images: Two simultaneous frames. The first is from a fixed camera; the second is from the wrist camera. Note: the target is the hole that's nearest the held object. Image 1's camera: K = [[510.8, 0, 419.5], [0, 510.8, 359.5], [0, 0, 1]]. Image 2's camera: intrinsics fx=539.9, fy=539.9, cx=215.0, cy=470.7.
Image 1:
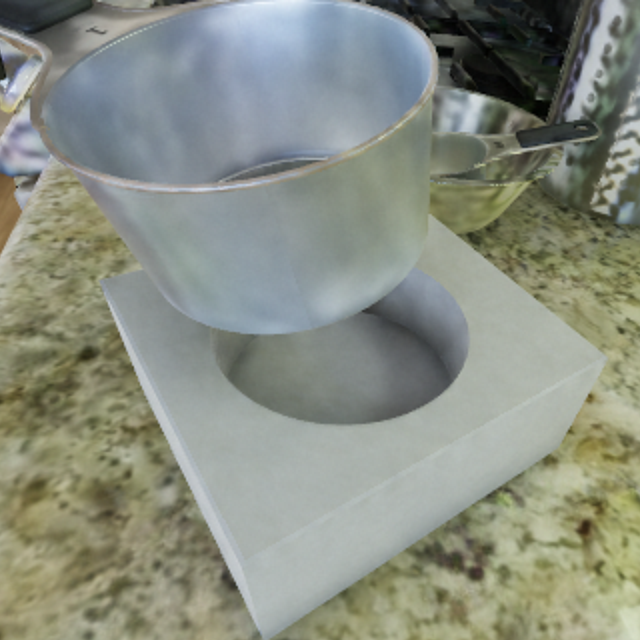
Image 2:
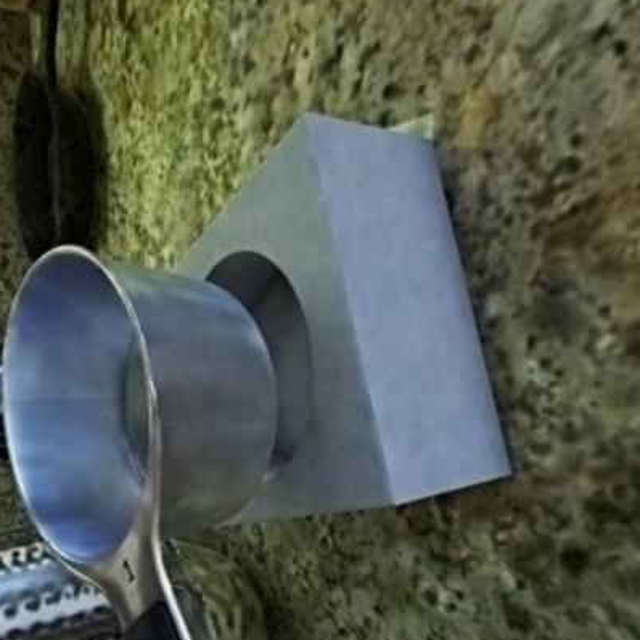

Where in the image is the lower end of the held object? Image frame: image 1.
x=293, y=233
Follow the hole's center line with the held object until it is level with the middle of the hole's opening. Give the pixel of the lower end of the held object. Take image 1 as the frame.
x=297, y=307
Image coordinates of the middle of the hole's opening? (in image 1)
x=344, y=322
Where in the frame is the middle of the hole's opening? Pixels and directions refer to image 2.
x=239, y=371
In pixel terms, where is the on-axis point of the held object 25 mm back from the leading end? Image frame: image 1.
x=270, y=157
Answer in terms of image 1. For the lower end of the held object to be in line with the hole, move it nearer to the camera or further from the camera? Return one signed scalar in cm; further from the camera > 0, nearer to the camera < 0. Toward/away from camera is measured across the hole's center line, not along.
-0.74
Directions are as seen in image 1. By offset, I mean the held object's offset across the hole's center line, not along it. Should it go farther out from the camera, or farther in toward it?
Farther in toward the camera, 7.4 mm.
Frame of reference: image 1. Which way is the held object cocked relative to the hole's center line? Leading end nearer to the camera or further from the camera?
Further
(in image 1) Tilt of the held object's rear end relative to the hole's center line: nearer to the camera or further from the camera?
Nearer
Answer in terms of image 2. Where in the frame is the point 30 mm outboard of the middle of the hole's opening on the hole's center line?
x=167, y=376
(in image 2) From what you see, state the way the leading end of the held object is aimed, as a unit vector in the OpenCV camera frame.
[0.74, -0.11, 0.66]
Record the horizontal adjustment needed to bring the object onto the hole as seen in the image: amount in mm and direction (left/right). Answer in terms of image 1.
15.3 mm right
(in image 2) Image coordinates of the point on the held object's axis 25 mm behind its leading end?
x=126, y=410
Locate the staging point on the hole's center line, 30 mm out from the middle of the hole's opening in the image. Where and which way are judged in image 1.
x=346, y=245
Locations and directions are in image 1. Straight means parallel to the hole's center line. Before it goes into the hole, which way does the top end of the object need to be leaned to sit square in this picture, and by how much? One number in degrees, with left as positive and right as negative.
-10°
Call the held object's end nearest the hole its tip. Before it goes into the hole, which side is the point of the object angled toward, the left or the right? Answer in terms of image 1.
It's angled toward the right.
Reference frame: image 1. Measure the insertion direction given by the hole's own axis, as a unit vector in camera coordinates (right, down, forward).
[-0.13, 0.69, 0.71]
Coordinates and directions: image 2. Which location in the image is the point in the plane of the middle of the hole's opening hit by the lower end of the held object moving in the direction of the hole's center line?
x=261, y=399
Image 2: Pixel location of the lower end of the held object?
x=190, y=407
